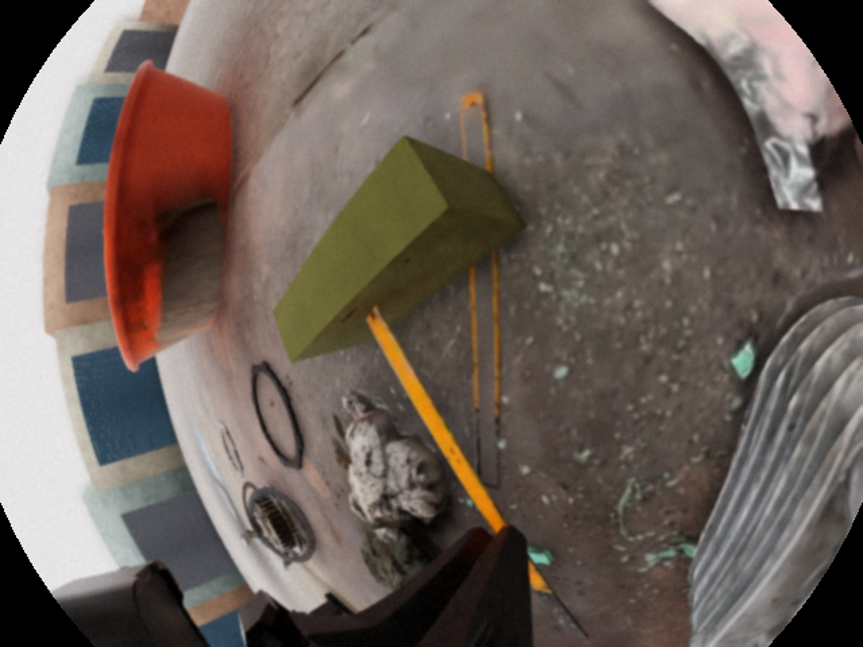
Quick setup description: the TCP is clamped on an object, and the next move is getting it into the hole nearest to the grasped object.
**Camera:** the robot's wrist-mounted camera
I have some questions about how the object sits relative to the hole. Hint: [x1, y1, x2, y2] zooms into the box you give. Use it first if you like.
[270, 260, 430, 420]
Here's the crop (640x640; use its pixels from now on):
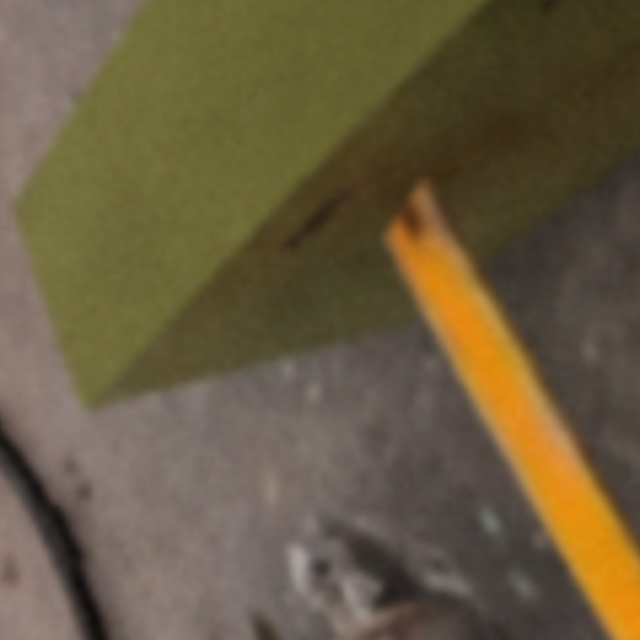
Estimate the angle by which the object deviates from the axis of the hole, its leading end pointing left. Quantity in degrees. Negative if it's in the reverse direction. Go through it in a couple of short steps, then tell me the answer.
Leading end at [405, 207]
30 mm back along its center line: [569, 495]
If it were straight, that would be at [543, 509]
The difference has a component of 28.7 px right
At about 11.37 px/mm, that's 28.7 / 11.37 = 2.5 mm
Its tail end leans asin(2.5 / 30) = 5° that way, so its leading end points left
So: +5
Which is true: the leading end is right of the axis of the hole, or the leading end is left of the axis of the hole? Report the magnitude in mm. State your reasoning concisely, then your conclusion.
Leading end at [405, 207], hole at [320, 217]
Gap along the axis ≈ 2.6 mm
Pushed straight in, it lands at [394, 182]
Its miss has a component of 81.9 px right
Scale that way ≈ 10.83 px/mm
Offset = 81.9 / 10.83 = 7.6 mm
So: right, 7.6 mm
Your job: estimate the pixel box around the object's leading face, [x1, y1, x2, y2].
[381, 176, 430, 236]
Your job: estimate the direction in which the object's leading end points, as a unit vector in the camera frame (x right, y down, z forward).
[-0.51, -0.85, 0.16]
